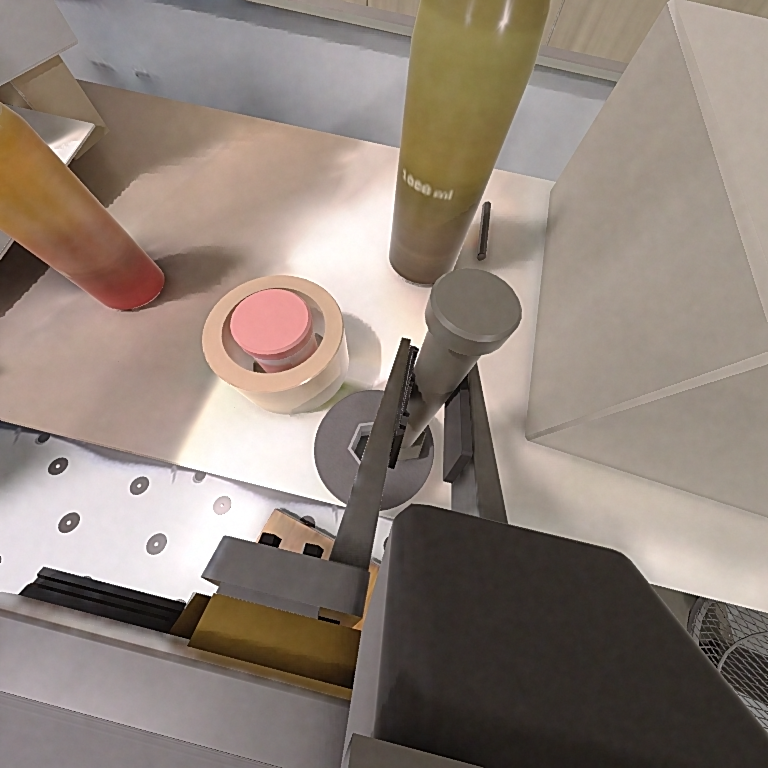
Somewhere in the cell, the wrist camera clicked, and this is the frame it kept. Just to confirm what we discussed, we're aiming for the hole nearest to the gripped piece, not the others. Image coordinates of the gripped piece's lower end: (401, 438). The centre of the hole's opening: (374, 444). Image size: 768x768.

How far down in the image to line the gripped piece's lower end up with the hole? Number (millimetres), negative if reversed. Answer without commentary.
+3
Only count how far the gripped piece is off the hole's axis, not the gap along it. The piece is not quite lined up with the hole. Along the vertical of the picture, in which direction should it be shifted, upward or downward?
Downward
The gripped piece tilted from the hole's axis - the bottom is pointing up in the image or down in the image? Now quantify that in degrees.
down, 1°
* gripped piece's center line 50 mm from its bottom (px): (414, 416)
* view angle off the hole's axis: 11°
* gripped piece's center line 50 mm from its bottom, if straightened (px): (412, 418)
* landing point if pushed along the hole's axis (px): (399, 441)
